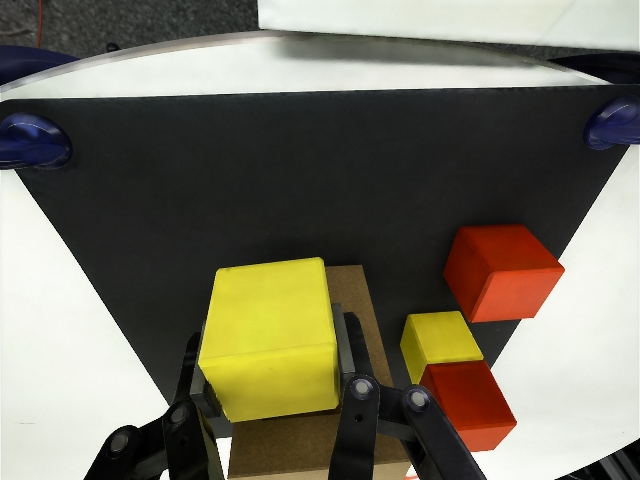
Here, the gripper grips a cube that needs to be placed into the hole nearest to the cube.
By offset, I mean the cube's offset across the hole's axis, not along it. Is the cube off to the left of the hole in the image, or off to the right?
It's off to the left.

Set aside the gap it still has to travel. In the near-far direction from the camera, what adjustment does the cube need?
Move it farther from the camera.

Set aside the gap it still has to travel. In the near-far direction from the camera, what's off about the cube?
It's too near the camera.

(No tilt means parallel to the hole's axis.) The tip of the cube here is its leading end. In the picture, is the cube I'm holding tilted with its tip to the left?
No

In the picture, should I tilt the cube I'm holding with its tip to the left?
Yes
